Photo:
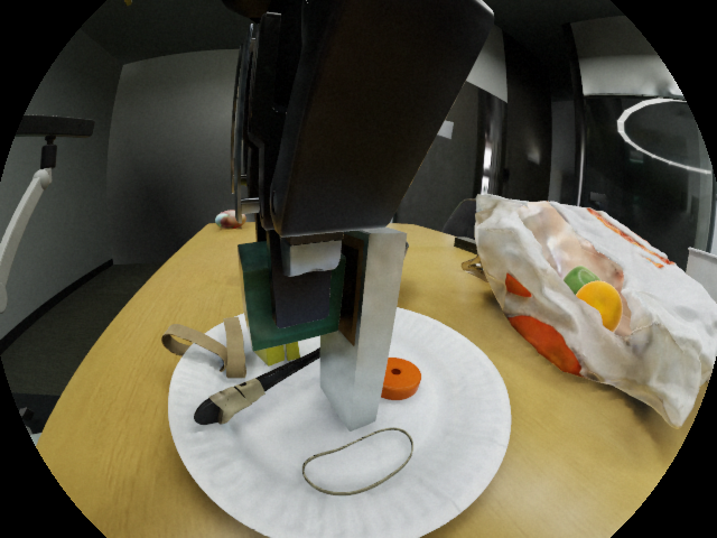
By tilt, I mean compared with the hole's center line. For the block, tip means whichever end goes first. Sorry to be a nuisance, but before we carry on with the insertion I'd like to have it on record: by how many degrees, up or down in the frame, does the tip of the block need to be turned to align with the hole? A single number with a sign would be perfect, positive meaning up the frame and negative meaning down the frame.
-2.8°

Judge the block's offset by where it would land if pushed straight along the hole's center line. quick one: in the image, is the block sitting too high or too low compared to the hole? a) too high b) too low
a

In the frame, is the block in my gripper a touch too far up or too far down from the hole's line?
up

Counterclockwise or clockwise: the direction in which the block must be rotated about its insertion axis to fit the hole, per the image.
counterclockwise

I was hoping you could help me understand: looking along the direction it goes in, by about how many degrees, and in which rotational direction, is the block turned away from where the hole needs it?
9.5° clockwise

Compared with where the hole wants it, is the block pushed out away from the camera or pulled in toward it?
Pushed out

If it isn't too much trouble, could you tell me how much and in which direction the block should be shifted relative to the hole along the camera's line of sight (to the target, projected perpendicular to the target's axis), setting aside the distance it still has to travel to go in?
3 mm toward the camera

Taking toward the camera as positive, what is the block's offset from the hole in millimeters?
-3 mm
